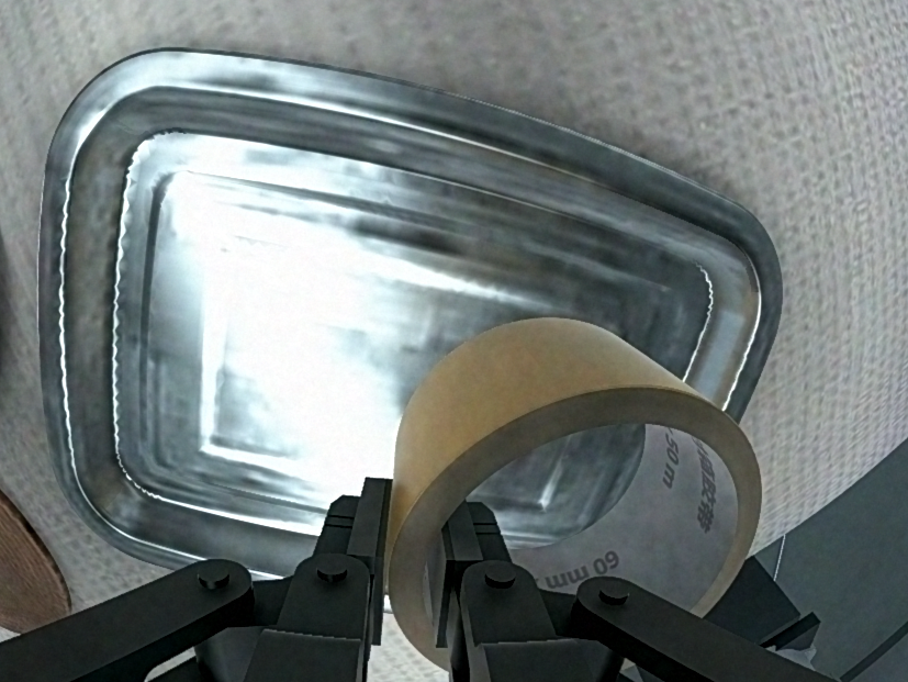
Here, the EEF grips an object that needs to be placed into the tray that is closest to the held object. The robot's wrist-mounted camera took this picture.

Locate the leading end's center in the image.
[537, 457]

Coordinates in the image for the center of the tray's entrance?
[403, 414]

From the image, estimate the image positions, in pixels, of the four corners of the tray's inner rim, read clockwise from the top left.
[87, 84], [779, 262], [614, 606], [83, 522]

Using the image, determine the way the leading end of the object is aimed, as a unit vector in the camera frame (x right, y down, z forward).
[-0.03, -0.29, 0.96]

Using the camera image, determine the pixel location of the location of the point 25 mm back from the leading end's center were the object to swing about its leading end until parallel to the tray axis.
[561, 504]

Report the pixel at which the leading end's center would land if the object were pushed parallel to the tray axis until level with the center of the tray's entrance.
[532, 446]

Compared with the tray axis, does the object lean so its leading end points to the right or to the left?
right

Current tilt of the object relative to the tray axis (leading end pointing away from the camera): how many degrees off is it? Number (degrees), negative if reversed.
4

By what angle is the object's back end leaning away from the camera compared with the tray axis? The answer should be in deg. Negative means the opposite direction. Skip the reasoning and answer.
-4

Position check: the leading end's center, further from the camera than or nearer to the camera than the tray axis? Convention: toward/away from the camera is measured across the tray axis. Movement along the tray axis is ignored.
further

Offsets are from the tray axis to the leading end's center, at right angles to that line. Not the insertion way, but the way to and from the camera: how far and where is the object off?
26 mm too far from the camera

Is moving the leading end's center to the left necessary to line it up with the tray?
yes

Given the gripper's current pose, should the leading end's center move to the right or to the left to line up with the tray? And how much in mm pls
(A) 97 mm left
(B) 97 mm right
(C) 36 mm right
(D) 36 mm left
D
